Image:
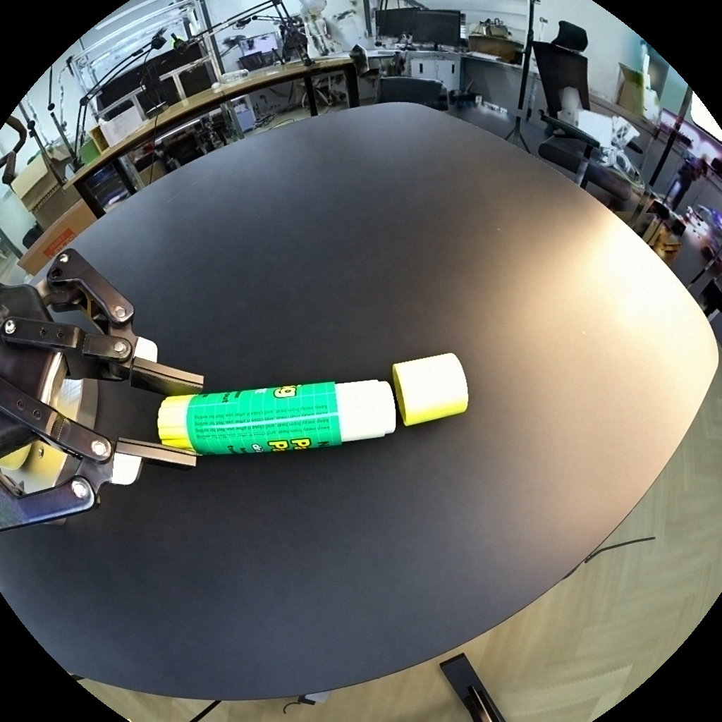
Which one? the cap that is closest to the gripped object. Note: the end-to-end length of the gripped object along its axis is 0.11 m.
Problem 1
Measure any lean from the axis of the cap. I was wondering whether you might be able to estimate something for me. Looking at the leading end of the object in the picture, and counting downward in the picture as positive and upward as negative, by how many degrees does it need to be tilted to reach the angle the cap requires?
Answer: -4°

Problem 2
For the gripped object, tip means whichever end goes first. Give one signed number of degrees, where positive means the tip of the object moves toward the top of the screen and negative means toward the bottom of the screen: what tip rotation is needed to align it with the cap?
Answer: 4

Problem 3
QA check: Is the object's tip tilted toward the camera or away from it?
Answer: The tip is tilted 7° away from the camera.

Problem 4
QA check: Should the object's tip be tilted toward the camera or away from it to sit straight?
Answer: The tip should be tilted 7° toward the camera.

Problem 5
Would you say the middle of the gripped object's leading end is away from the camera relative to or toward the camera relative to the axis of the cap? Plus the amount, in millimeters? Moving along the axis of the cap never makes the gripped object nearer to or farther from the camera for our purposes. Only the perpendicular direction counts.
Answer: Hard to tell from this view: somewhere between 12 mm toward and 7 mm away. I'd look again from closer, or from another side.

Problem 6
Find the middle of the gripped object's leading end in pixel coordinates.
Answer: x=389, y=406

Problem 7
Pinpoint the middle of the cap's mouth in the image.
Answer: x=399, y=395

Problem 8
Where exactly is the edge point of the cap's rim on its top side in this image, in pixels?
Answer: x=393, y=367

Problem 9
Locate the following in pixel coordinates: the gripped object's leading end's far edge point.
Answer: x=384, y=407

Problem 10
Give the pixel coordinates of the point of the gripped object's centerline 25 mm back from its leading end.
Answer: x=337, y=413

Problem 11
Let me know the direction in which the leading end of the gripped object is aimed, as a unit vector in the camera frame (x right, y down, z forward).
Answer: [0.99, -0.10, 0.12]

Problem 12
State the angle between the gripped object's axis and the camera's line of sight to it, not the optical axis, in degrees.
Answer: 79°

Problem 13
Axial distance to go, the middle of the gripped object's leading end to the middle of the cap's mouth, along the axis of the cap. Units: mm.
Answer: 6 mm

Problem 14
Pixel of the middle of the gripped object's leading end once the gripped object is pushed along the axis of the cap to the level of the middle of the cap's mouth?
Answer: x=401, y=404
